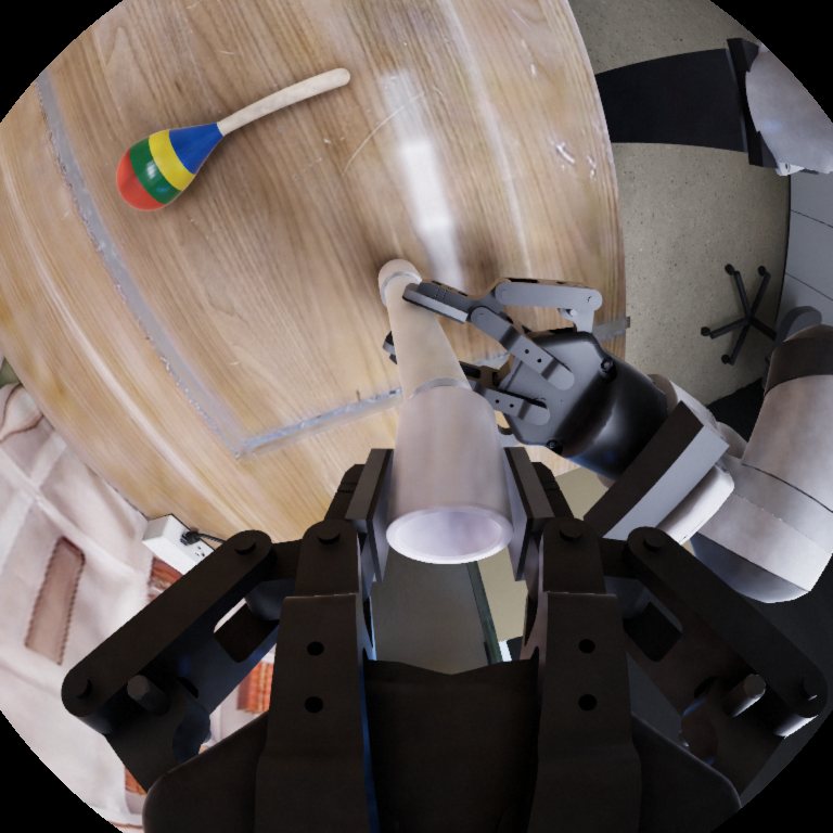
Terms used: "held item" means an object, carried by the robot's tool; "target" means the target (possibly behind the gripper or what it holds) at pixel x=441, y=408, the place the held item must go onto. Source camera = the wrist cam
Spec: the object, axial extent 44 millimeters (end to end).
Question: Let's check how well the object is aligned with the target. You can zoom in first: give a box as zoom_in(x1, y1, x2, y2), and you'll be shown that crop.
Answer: zoom_in(290, 330, 550, 590)
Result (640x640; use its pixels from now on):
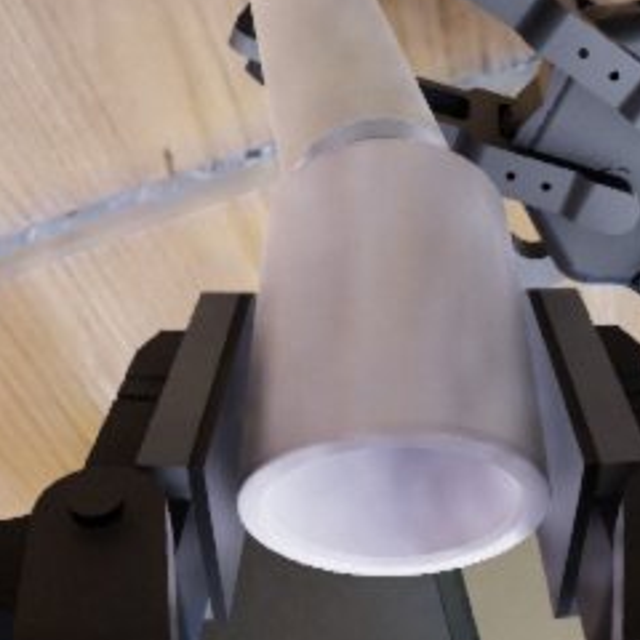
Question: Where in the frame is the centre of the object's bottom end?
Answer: x=386, y=232
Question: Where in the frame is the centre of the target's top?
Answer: x=373, y=193
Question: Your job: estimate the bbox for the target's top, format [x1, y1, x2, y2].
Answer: [286, 118, 456, 260]
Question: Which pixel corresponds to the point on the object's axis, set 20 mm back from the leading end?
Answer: x=390, y=344
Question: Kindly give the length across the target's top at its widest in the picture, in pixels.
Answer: 175
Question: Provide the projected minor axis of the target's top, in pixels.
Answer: 136
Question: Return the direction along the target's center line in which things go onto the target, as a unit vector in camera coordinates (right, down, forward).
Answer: [-0.13, -0.61, 0.78]
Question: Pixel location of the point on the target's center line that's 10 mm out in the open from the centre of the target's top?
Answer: x=385, y=234
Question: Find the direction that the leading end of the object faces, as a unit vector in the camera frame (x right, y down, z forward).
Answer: [0.04, -0.68, 0.73]
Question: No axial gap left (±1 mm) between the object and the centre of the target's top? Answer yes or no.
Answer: No
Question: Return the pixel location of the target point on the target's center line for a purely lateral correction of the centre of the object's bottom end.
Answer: x=389, y=247
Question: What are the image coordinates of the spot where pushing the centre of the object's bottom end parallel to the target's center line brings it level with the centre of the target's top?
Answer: x=370, y=178
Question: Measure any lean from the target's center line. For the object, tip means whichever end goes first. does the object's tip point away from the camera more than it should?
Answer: no
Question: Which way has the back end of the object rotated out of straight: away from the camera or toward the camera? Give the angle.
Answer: Away from the camera, 2°
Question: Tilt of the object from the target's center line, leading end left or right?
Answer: Right
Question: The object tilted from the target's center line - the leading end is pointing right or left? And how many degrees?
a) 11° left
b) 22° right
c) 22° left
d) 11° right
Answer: d
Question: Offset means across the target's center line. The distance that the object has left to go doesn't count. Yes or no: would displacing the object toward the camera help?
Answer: No
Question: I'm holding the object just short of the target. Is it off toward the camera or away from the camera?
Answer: It's off toward the camera.
